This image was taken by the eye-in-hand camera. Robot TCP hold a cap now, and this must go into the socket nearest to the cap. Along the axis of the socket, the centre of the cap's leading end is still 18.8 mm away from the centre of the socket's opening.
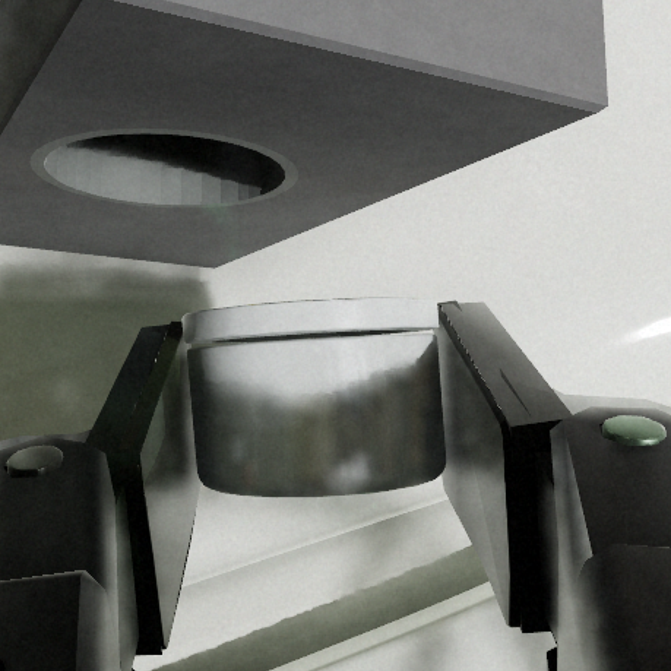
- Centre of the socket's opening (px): [165, 174]
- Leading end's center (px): [307, 308]
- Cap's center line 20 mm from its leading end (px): [318, 475]
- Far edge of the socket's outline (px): [172, 205]
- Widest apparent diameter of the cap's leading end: 253 px
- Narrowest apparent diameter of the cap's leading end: 15 px
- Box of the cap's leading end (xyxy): [182, 296, 435, 318]
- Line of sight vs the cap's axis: 87 deg
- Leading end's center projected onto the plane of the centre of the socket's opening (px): [309, 160]
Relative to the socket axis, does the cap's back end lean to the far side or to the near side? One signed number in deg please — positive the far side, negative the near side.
5
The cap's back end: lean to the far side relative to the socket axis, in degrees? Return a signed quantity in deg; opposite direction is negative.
5
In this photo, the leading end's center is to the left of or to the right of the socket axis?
Right
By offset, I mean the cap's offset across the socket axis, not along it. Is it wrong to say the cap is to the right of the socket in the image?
No
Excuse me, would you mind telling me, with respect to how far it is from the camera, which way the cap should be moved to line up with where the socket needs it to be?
Farther from the camera
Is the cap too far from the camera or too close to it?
Too close to the camera, by 7.8 mm.
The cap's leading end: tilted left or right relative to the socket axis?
Left
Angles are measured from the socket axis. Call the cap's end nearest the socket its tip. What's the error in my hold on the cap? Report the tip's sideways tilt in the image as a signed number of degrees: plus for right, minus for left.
-5°
